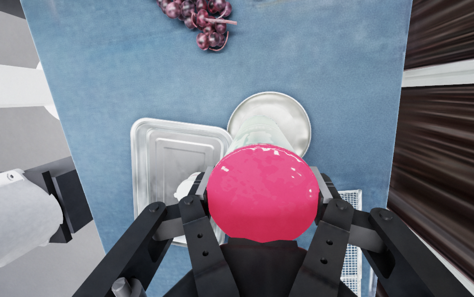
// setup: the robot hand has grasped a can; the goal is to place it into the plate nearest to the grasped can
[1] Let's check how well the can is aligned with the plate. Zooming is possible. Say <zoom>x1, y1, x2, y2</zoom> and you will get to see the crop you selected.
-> <zoom>150, 60, 340, 250</zoom>
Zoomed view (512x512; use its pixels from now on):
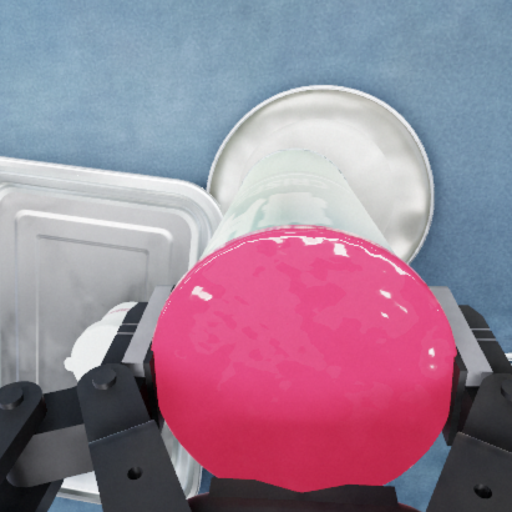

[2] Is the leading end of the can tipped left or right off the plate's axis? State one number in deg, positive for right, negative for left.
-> -0.2

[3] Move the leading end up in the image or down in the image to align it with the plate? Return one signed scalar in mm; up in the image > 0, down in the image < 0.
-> +0.7

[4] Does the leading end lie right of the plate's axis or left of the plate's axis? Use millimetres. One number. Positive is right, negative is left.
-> -14.4

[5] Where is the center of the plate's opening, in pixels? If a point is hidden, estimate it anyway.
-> (317, 203)

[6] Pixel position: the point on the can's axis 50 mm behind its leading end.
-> (294, 224)

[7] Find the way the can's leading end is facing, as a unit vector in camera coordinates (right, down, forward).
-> [0.11, -0.26, 0.96]

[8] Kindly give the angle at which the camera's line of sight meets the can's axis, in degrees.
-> 11.5°

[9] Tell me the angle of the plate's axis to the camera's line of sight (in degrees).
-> 11.8°

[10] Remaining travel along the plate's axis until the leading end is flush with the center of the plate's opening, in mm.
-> Unclear from nearly end-on: about 0 to 17 mm. A look from the side would help.

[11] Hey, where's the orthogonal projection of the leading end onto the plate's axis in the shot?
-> (317, 204)
